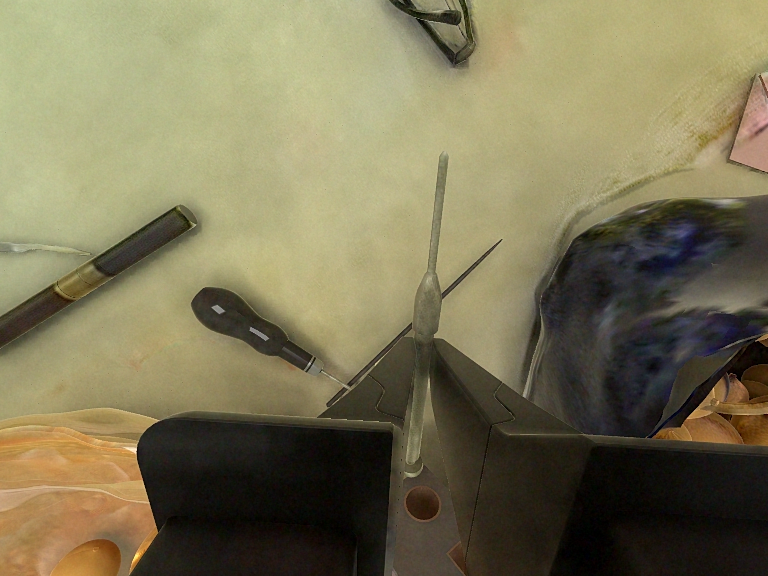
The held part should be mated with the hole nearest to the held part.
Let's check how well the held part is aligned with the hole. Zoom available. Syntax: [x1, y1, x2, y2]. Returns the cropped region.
[300, 366, 510, 576]
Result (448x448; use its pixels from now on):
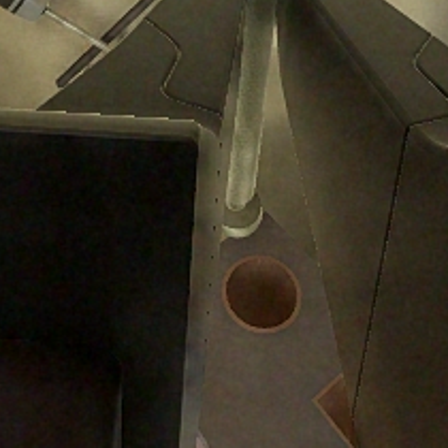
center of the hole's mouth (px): (261, 292)
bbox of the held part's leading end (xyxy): [207, 192, 259, 242]
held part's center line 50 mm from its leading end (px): (255, 22)
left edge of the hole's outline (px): (225, 289)
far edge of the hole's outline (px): (260, 259)
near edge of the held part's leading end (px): (233, 242)
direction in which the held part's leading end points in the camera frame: [-0.03, 0.90, 0.44]
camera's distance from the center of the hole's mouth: 16.3 cm

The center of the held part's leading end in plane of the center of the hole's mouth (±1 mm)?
no
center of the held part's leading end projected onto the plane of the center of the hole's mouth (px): (234, 280)

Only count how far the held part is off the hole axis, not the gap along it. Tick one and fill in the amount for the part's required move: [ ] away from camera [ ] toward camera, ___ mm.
Toward camera, 2.1 mm

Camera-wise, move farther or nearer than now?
Nearer

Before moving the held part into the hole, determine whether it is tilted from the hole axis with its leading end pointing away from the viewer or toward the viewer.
away

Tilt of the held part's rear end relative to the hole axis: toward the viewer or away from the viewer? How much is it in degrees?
toward, 7°

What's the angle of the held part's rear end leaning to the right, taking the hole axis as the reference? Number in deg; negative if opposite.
+5

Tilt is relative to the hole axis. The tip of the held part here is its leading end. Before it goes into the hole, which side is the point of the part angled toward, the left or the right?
It's angled toward the left.
